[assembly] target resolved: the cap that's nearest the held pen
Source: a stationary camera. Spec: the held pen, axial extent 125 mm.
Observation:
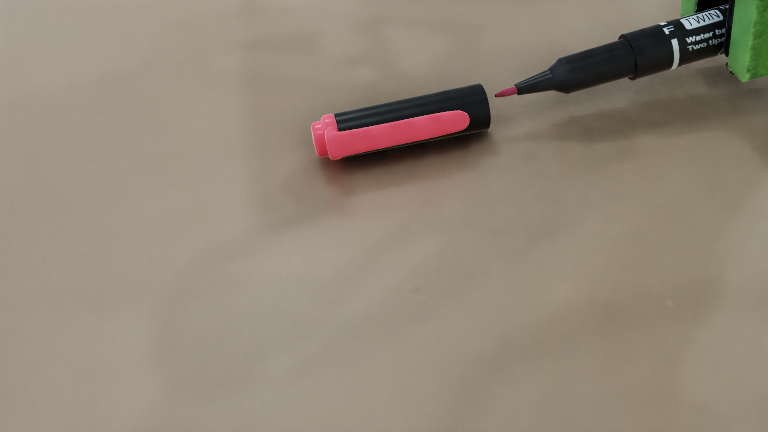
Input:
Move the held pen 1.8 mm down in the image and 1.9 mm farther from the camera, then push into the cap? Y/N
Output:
No. Swing the held pen's tail end 5 degrees down in the image and 3 degrees farther from the camera, pivoting on its leading end. Then make that move, and guide it straight in.
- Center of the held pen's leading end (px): [494, 96]
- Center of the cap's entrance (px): [483, 106]
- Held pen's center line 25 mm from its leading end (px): [599, 65]
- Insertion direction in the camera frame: [-0.97, 0.21, -0.10]
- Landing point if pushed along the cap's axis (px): [484, 98]
